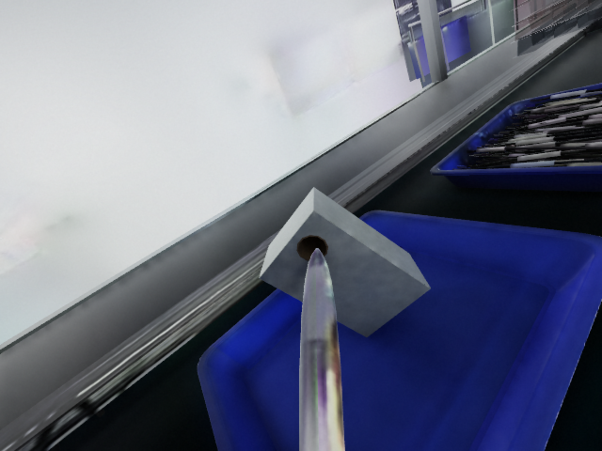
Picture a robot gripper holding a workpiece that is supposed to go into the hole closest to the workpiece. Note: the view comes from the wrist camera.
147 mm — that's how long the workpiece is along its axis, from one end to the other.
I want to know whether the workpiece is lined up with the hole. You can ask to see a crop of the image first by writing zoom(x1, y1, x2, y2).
zoom(250, 210, 370, 330)
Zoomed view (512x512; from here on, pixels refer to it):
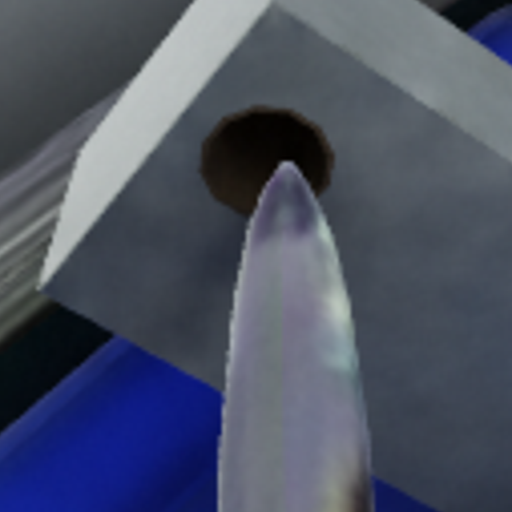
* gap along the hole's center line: 3 mm
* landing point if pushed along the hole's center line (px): (286, 153)
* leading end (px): (287, 166)
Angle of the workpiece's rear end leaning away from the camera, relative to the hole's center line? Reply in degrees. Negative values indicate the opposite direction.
+3
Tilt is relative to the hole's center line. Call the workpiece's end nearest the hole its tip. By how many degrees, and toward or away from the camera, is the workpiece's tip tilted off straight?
3 degrees, toward the camera.
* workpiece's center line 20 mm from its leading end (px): (289, 269)
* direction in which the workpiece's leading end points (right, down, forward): [0.04, -0.51, 0.86]
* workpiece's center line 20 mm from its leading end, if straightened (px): (289, 261)
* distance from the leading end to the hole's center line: 3 mm
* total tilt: 3 deg
